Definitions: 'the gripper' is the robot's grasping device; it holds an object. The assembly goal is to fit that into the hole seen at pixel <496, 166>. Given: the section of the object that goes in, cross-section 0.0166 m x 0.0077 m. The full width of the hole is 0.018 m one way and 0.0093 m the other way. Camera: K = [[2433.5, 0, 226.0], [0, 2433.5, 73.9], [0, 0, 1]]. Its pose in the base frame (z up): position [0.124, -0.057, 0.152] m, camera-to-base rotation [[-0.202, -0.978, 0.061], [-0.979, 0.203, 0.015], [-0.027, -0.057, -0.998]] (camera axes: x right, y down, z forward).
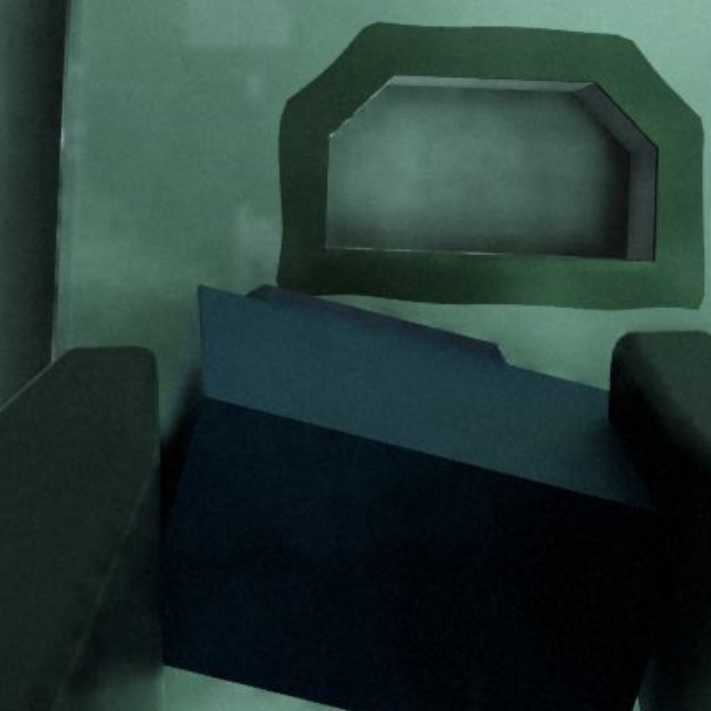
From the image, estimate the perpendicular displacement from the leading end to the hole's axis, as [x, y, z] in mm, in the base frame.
[9.6, -10.0, 0.0]

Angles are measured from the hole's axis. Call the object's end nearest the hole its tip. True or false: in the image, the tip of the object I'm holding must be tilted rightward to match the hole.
True

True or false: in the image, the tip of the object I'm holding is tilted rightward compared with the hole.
False

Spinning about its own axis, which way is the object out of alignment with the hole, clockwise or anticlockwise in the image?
It's out clockwise.

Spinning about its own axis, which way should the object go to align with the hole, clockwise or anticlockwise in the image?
It should go anticlockwise.

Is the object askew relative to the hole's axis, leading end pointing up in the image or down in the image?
Up

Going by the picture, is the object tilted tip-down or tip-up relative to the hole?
tip-up

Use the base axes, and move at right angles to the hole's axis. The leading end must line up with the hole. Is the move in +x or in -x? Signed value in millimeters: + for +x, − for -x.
9.6

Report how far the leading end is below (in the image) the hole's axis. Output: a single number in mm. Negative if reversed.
11.5

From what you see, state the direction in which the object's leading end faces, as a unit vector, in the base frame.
[0.26, 0.00, -0.97]
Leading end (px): x=360, y=382
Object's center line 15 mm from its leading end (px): x=386, y=487
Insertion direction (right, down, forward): [0.03, 0.06, 1.00]
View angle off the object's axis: 19 degrees
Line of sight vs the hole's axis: 5 degrees
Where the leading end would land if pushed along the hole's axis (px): x=356, y=371
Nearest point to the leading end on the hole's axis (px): x=511, y=162
